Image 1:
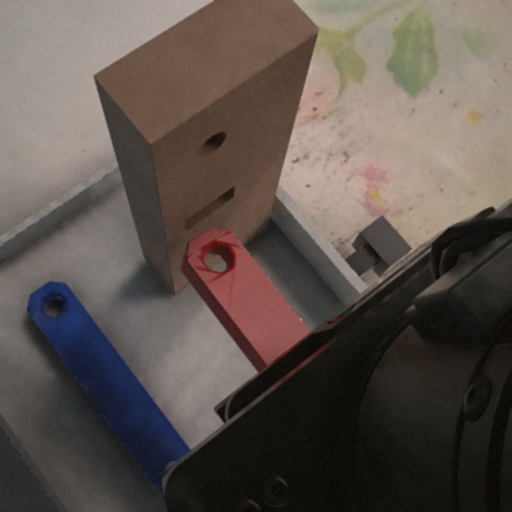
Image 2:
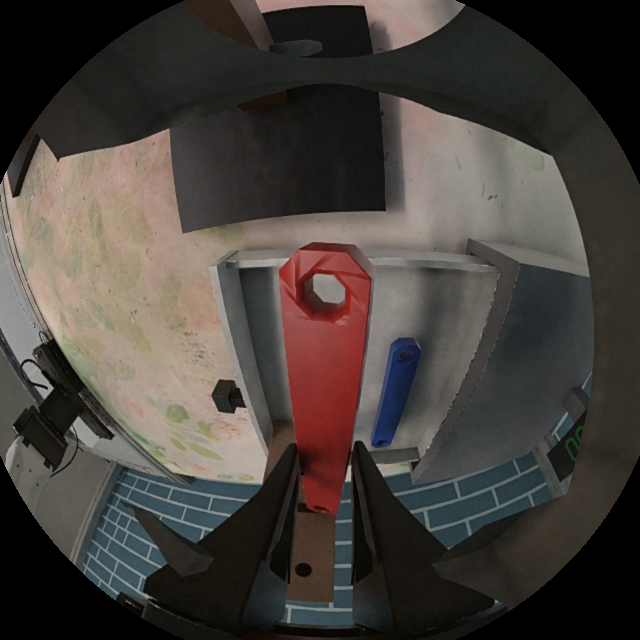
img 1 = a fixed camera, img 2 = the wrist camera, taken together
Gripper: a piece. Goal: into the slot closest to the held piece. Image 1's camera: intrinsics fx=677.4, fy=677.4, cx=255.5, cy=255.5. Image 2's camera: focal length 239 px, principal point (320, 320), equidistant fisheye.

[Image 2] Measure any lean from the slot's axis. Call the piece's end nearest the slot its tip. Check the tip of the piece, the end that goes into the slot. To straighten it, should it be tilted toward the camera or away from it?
Away from it

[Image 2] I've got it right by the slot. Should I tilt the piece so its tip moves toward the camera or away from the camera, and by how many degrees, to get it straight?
Tip away from the camera, 2°

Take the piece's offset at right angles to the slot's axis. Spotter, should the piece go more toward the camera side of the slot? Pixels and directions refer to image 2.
No

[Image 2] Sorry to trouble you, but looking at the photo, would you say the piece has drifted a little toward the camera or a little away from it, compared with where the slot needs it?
toward

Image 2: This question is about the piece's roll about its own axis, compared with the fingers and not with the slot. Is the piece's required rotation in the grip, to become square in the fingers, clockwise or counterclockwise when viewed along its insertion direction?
Counterclockwise

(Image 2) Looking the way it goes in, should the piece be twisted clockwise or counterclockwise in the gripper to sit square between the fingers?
It should be twisted counterclockwise in the gripper.

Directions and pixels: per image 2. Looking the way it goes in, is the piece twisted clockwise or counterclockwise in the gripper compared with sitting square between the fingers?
It's twisted clockwise in the gripper.

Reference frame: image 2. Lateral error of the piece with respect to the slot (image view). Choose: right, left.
Right

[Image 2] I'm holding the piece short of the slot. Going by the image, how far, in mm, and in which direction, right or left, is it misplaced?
10.1 mm, right

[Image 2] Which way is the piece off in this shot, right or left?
It's off to the right.

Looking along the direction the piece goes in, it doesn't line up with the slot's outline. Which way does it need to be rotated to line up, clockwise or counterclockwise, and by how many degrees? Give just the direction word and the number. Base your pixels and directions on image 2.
counterclockwise 15

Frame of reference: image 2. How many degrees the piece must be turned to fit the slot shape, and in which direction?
15° counterclockwise

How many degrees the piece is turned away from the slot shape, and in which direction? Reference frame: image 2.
15° clockwise
